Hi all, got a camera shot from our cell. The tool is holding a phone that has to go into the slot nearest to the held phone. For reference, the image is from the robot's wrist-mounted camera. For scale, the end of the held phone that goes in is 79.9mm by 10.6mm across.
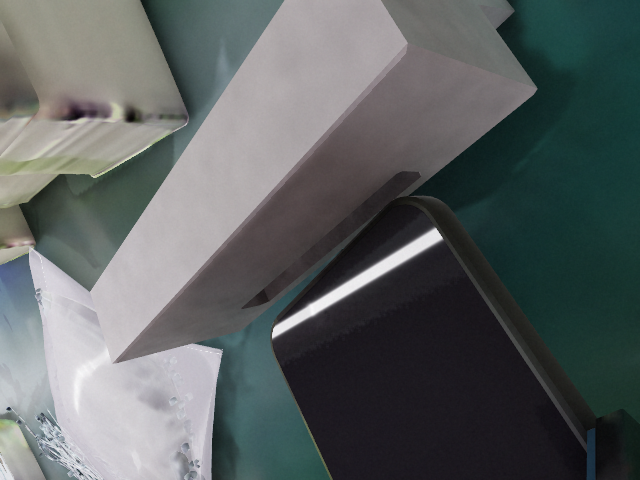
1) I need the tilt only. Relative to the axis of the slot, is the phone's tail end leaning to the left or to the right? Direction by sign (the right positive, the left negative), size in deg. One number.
+3.1
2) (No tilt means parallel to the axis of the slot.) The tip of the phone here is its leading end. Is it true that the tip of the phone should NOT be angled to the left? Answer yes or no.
yes
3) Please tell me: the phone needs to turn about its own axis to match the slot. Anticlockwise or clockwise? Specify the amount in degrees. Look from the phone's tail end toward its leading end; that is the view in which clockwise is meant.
1.2 degrees clockwise
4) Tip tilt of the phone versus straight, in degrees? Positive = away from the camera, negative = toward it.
+4.2°
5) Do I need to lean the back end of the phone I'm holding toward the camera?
No.
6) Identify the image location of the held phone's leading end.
[334, 265]
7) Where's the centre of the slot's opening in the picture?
[319, 250]
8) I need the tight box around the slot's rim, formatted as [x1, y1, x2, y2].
[239, 171, 426, 309]
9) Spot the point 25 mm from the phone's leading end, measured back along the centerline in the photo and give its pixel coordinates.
[375, 339]
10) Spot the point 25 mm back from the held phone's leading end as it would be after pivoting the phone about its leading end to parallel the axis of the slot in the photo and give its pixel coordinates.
[371, 342]
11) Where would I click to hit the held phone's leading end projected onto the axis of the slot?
[328, 269]
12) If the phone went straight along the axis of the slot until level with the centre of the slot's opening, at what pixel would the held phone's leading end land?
[325, 246]
